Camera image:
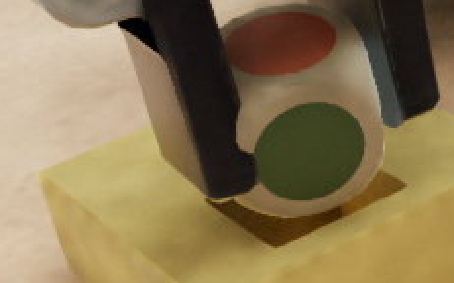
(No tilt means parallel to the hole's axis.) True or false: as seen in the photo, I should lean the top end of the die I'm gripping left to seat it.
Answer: True
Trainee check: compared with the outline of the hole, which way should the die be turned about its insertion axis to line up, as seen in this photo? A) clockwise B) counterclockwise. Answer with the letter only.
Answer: B
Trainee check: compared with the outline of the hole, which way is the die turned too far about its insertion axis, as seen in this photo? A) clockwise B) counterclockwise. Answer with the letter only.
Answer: A
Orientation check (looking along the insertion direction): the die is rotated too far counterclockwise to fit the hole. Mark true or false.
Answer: False
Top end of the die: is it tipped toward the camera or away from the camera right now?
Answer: toward
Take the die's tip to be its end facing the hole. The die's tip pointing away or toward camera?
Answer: away
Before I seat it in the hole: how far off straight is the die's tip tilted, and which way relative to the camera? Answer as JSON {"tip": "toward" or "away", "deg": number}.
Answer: {"tip": "away", "deg": 12}
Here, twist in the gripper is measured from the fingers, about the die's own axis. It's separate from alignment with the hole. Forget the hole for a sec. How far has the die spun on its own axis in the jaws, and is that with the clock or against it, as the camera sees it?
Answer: 14 degrees with the clock
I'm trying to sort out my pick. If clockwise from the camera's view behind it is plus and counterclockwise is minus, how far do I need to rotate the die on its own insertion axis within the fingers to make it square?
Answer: -14°
